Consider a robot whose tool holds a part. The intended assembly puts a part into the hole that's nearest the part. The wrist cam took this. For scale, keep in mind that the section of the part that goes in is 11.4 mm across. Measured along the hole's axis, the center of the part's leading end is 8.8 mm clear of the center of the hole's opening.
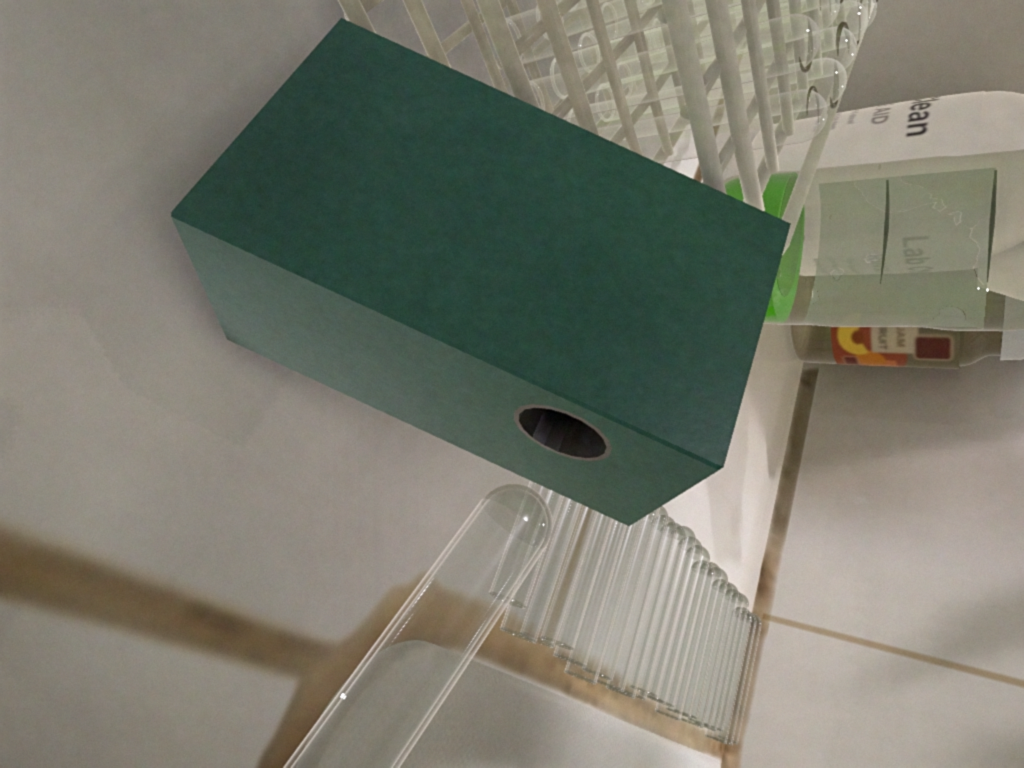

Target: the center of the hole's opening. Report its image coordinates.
(561, 433)
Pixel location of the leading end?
(534, 492)
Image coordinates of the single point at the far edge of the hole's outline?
(554, 450)
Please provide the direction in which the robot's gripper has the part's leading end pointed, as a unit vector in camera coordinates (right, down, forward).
[0.57, -0.72, 0.41]
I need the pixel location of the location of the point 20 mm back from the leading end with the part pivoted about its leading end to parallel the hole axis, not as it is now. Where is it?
(479, 625)
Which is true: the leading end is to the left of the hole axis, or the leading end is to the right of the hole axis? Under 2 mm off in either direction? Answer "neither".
neither
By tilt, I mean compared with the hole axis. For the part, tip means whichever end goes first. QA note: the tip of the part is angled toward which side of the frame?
Right
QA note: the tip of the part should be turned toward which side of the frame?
Left
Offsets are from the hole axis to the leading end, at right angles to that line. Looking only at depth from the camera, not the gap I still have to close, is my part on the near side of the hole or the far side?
It's on the far side.
